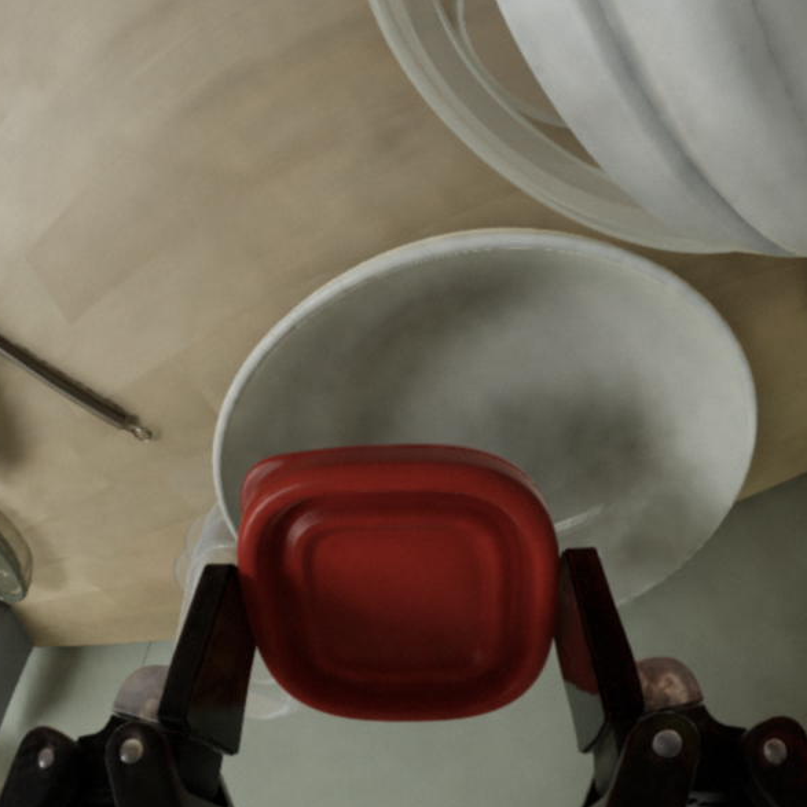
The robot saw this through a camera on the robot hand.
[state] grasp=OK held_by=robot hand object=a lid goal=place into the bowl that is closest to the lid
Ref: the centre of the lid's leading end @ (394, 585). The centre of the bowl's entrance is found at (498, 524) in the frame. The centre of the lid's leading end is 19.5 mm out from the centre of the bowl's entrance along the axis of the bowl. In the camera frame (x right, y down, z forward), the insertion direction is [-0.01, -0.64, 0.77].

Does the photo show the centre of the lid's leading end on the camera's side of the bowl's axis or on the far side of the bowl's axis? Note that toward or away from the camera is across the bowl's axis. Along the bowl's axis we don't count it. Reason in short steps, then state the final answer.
Leading end at (394, 585), bowl at (498, 524)
Gap along the axis ≈ 19.5 mm
Pushed straight in, it lands at (397, 519)
Its miss has a component of 10.4 px towards the camera
Scale that way ≈ 2.52 px/mm
Offset = 10.4 / 2.52 = 4.1 mm
So: camera's side
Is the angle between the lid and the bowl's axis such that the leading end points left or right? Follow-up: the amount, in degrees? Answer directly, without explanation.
left, 1 deg
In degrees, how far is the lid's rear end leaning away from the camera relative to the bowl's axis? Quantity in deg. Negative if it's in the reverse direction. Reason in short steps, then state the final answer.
If it were straight, the lid would be seen about 58° from end-on
It's seen about 32° from end-on
Its rear end leans 58 - 32 = 26° towards the camera, so its leading end points away from the camera
So: -26
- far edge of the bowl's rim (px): (489, 641)
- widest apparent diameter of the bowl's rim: 528 px
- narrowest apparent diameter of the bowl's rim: 386 px
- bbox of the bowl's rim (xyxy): [224, 250, 748, 641]
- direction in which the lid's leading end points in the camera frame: [0.01, -0.24, 0.97]
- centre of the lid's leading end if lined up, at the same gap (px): (507, 588)
